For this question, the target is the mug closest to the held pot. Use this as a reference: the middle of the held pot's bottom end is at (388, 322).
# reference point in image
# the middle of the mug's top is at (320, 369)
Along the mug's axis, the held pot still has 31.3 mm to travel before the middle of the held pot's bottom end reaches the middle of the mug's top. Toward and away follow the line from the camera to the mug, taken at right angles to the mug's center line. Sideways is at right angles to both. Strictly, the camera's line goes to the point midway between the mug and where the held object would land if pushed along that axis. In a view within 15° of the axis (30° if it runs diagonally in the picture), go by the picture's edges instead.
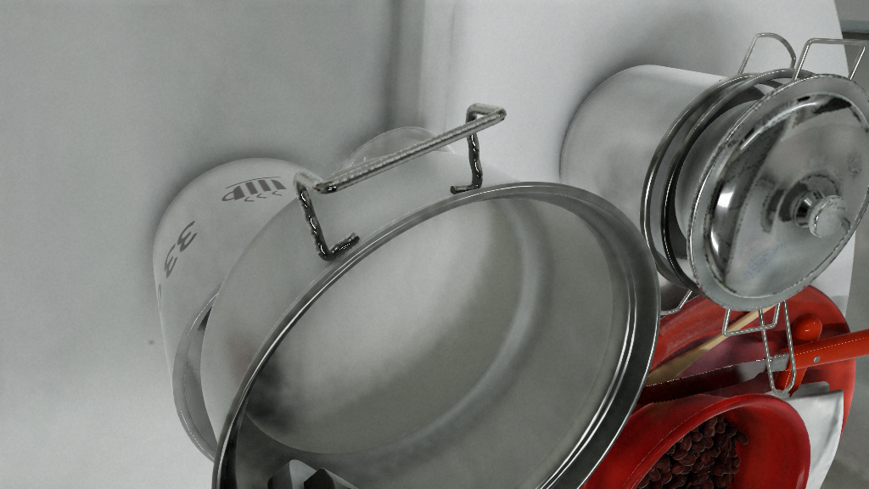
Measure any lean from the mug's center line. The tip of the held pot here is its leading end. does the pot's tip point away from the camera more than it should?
no
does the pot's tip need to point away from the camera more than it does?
yes
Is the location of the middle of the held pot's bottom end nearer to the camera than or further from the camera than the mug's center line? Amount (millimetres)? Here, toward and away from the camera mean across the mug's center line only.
Nearer, 21.9 mm
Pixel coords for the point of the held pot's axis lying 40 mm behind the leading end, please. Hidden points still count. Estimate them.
(479, 428)
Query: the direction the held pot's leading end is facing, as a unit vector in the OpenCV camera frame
[-0.50, -0.43, 0.76]
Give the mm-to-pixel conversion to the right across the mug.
3.5
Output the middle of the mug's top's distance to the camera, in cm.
19.8 cm
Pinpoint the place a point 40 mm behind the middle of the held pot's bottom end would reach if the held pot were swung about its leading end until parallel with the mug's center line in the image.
(459, 415)
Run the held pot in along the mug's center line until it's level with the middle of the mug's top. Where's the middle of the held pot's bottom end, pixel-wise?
(350, 273)
